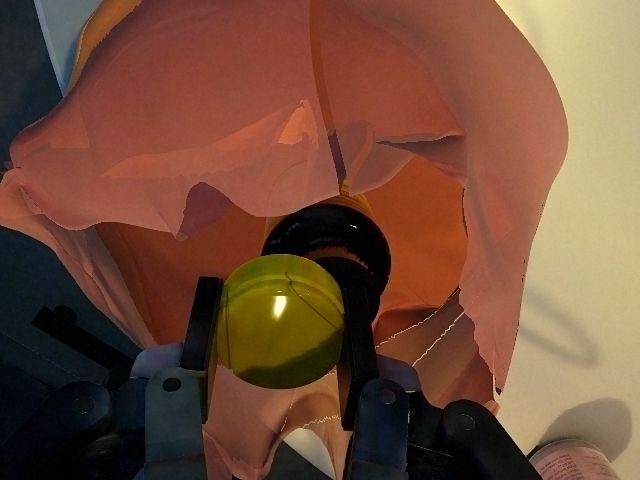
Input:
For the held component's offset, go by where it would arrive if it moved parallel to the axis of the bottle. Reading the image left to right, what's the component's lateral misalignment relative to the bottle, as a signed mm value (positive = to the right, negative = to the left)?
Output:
-16.3 mm
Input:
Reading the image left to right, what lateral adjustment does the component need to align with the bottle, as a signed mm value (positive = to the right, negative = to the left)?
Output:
+16.3 mm
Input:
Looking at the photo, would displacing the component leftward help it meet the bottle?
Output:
No
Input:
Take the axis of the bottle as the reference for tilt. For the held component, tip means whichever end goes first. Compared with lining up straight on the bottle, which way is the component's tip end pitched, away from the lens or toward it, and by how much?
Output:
Toward the lens, 7°
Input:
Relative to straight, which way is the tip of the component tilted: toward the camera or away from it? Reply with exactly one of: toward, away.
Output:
toward
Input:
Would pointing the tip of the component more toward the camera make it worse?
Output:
Yes
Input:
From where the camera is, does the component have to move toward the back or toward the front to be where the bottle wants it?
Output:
back
